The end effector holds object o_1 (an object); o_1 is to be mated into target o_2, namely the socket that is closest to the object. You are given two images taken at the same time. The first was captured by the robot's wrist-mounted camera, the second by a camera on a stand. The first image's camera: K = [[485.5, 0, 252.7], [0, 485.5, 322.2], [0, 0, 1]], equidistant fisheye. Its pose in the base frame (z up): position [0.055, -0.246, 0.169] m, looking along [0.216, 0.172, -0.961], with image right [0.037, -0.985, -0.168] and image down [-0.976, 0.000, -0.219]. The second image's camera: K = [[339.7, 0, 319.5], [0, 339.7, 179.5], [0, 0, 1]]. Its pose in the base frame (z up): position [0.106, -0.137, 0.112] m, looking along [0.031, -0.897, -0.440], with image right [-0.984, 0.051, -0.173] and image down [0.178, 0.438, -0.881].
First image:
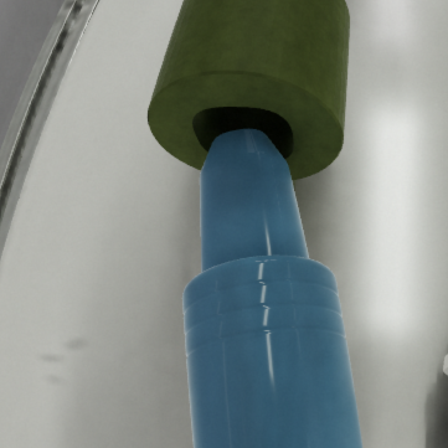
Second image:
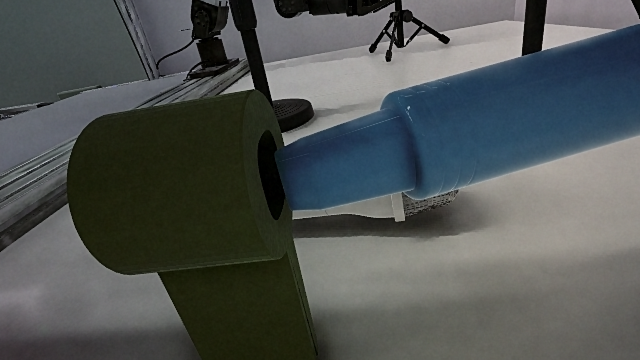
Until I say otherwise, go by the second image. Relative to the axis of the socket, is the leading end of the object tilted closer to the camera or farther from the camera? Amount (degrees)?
closer, 12 deg
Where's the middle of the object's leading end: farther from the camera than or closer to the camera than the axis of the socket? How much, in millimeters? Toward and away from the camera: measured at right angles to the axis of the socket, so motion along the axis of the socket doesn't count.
farther, 0.5 mm
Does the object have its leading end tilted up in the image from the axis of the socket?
no
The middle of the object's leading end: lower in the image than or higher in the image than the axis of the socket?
lower
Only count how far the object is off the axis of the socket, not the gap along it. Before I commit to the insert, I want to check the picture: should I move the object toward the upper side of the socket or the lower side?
Move it toward the upper side in the picture.
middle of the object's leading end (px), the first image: [242, 149]
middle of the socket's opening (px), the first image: [243, 136]
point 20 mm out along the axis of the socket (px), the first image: [230, 210]
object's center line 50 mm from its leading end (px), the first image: [266, 353]
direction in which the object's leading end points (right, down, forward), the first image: [-0.11, -0.96, 0.28]
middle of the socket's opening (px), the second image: [272, 174]
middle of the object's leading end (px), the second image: [281, 181]
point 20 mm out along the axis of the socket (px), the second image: [343, 164]
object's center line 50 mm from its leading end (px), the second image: [445, 135]
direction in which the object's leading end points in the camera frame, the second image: [-0.96, 0.27, -0.09]
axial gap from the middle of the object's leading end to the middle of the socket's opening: 2.1 mm
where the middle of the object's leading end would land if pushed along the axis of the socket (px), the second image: [274, 182]
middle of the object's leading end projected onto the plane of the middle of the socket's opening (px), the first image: [243, 142]
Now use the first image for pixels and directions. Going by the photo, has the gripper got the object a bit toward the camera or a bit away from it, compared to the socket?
A bit away from the camera, 2.5 mm.
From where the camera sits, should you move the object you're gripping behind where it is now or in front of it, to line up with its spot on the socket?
In front
